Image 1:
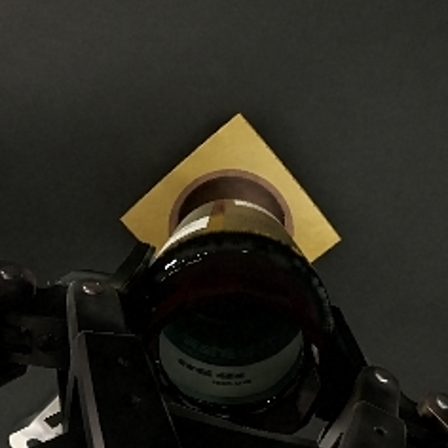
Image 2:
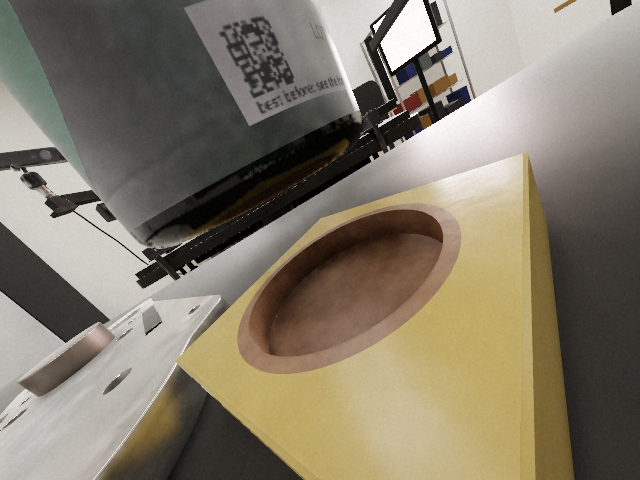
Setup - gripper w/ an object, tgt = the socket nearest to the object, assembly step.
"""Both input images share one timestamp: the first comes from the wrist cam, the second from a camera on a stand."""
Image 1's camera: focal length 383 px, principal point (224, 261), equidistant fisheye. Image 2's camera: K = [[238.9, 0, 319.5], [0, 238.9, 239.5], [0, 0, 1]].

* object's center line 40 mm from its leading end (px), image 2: (172, 34)

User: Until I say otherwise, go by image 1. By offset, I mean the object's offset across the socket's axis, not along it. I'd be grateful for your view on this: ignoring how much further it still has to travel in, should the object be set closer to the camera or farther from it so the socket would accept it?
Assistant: closer
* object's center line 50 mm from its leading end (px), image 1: (230, 293)
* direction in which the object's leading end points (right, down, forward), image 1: [0.02, -0.27, 0.96]
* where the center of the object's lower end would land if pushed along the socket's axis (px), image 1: (232, 241)
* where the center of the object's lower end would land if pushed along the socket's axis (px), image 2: (320, 276)
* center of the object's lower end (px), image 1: (230, 259)

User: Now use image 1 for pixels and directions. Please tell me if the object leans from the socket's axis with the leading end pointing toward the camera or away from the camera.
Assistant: away

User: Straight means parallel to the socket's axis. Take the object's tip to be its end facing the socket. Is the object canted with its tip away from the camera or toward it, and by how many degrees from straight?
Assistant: Tip away from the camera, 4°
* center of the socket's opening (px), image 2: (334, 265)
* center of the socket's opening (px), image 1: (230, 232)
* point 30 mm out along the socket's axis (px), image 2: (284, 186)
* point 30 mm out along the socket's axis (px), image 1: (228, 247)

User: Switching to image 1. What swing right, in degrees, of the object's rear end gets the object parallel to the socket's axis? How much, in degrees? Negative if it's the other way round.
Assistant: -1
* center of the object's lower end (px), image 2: (264, 191)

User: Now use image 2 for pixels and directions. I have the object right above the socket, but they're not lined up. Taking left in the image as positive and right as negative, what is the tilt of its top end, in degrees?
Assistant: -4°

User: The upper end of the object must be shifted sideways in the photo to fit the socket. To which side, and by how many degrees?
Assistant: Left, 4°
